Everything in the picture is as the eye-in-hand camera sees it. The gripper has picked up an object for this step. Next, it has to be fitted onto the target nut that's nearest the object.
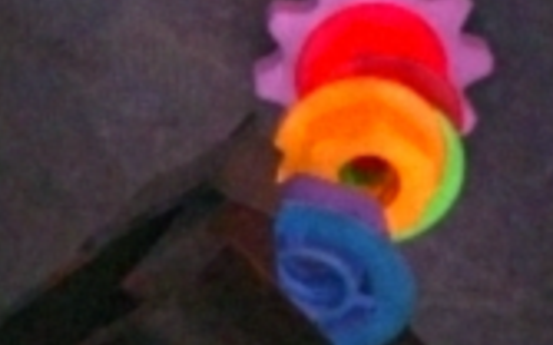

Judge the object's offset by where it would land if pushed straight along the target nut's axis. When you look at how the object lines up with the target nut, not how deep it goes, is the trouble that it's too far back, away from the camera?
No
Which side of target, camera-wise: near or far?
Near.
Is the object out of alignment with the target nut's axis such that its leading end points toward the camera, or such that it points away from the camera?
toward
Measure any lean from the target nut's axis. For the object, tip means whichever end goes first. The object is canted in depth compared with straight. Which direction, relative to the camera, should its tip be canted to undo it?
Away from the camera
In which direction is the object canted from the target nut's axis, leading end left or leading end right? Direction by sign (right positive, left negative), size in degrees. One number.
16
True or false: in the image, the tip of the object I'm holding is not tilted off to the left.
True
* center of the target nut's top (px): (366, 186)
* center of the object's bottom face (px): (319, 234)
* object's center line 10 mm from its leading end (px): (308, 276)
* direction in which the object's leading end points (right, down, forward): [0.18, -0.62, 0.76]
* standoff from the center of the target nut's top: 0.0287 m
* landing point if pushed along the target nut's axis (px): (307, 154)
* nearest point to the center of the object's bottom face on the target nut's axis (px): (385, 268)
